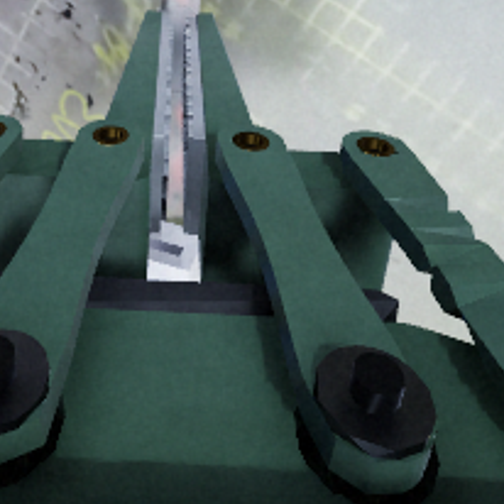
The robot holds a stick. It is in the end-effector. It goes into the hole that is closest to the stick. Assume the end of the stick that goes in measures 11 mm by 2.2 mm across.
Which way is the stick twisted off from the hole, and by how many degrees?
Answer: Counterclockwise, 17°
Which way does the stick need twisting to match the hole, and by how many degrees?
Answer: Clockwise, 17°
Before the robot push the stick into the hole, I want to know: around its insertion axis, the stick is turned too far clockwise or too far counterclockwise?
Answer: Too far counterclockwise
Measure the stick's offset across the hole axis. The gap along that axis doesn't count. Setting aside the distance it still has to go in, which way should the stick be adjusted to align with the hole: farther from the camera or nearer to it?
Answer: Farther
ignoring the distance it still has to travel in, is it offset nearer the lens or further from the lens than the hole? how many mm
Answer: nearer the lens, 4 mm
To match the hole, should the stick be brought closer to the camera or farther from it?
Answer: Farther
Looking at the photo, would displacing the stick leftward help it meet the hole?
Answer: Yes
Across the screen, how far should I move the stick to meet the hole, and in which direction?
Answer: 2 mm to the left
